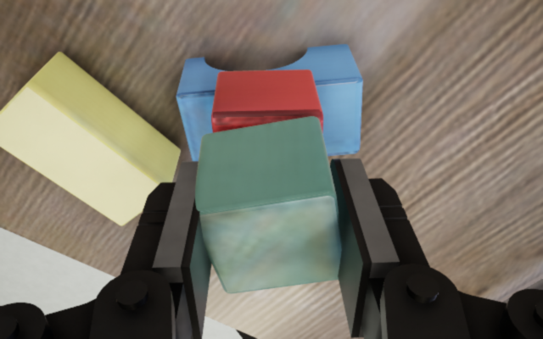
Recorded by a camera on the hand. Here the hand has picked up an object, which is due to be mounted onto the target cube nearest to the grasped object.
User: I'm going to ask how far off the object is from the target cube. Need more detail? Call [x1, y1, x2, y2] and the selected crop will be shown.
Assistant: [150, 100, 340, 290]
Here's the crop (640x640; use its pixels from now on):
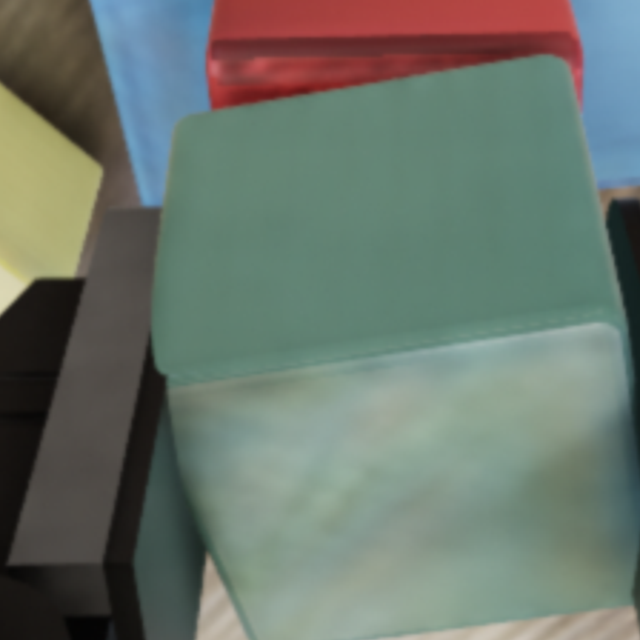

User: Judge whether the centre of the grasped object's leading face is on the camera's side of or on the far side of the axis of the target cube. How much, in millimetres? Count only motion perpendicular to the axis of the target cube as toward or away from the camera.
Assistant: 0.3 mm to the far side

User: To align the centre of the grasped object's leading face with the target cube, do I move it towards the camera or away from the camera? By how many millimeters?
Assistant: 0.3 mm towards

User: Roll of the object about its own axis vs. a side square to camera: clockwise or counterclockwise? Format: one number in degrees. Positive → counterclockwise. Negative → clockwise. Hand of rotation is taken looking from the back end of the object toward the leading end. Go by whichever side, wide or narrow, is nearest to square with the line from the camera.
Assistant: +9

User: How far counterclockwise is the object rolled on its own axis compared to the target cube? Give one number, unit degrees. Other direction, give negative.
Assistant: +10

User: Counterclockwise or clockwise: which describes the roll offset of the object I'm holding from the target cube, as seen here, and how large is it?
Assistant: Counterclockwise, 10°.

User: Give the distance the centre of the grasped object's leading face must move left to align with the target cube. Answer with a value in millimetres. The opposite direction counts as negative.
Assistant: +0.1

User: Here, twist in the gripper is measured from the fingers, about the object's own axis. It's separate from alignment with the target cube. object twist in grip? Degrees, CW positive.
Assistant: -10°

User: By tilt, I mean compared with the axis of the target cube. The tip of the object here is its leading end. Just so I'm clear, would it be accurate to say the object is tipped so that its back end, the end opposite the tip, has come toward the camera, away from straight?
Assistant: No

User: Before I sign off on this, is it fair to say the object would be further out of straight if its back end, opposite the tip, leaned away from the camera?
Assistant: Yes

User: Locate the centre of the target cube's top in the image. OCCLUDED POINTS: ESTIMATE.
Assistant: [401, 213]

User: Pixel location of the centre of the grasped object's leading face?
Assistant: [402, 225]

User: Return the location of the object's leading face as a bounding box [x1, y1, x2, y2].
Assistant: [167, 42, 608, 378]

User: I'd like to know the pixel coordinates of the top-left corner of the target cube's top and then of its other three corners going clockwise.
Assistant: [203, 66], [592, 56], [573, 341], [234, 350]

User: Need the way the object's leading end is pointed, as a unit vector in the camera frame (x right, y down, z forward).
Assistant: [-0.03, -0.64, 0.77]

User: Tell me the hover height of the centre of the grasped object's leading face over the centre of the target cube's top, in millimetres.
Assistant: 1.3

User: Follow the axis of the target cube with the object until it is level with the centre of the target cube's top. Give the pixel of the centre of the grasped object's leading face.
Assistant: [402, 216]

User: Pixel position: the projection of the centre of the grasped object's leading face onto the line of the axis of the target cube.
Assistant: [401, 223]

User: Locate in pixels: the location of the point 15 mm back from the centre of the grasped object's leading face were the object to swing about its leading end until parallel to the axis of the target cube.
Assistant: [406, 347]
